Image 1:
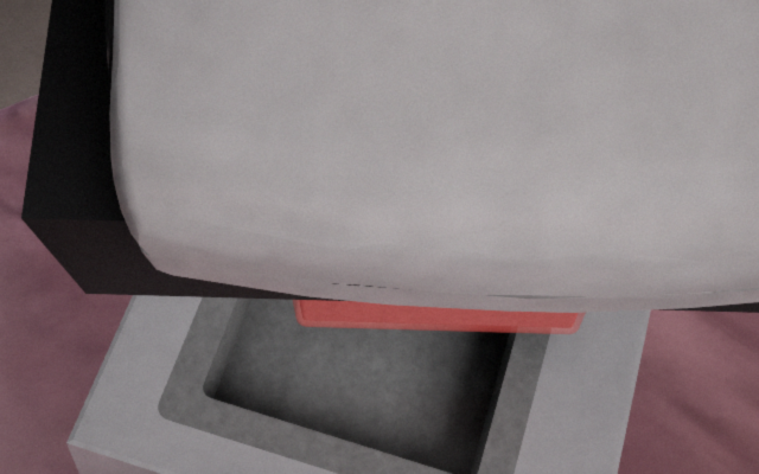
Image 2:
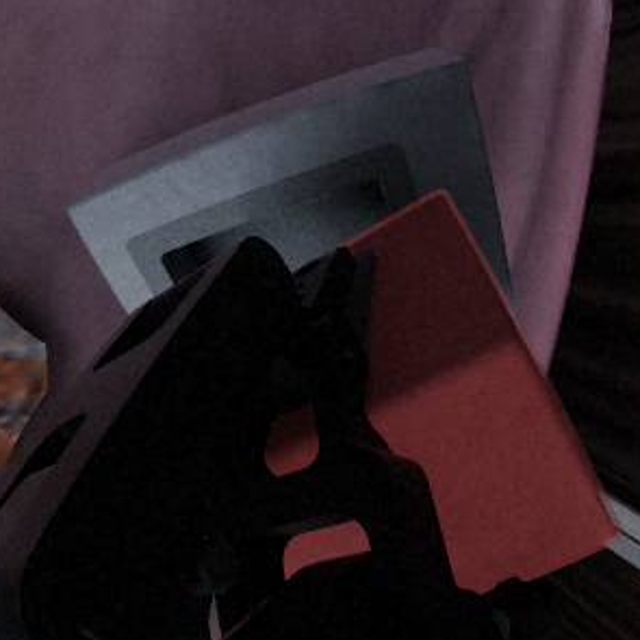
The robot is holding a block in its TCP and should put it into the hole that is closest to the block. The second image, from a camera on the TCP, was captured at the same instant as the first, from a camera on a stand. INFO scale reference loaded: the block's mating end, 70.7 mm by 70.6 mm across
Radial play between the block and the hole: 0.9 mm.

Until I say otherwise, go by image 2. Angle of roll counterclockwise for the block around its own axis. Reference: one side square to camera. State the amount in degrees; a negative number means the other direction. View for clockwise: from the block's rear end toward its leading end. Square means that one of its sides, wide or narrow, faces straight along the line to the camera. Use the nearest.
24

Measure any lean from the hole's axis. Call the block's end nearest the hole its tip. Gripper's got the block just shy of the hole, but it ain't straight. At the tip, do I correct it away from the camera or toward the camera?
Toward

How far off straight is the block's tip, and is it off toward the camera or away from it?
4°, away from the camera

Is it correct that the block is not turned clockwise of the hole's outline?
Yes

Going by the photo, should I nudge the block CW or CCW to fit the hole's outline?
Nudge it 14° CW.

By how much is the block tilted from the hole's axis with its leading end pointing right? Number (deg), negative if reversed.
5

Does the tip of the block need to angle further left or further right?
Further left
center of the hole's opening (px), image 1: (379, 312)
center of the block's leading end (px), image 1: (440, 206)
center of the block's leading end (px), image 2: (394, 338)
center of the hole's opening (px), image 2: (306, 311)
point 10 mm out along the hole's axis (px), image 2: (306, 329)
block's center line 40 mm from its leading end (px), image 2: (407, 431)
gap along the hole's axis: 18.5 mm
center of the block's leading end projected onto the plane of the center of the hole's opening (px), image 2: (385, 304)
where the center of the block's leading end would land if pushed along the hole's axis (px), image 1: (430, 239)

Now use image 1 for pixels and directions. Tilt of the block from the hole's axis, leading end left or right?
right

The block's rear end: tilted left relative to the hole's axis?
yes
